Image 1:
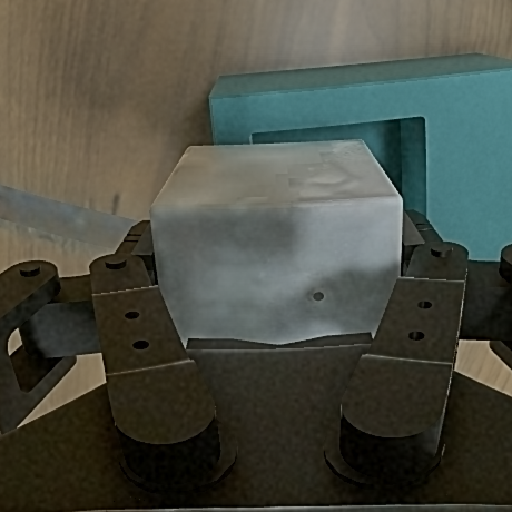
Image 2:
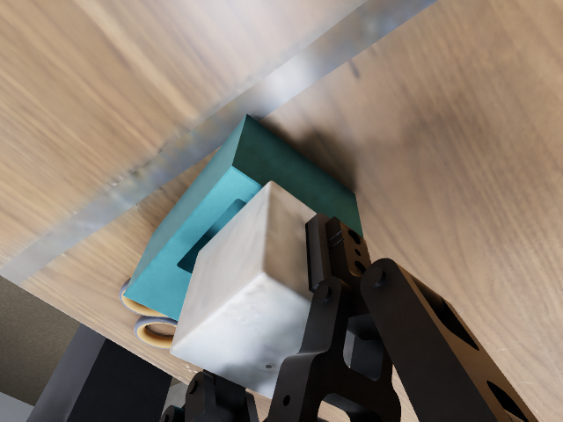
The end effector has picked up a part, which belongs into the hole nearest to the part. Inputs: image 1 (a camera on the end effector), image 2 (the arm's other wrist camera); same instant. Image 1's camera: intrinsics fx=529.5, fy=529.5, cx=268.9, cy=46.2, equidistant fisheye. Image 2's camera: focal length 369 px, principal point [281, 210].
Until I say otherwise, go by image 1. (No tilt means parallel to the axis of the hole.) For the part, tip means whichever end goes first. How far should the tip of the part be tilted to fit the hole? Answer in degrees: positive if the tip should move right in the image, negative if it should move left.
-2.2°
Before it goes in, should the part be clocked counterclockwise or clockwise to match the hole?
counterclockwise
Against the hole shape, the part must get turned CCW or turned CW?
CCW
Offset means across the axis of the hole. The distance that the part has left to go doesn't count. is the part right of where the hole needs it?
no
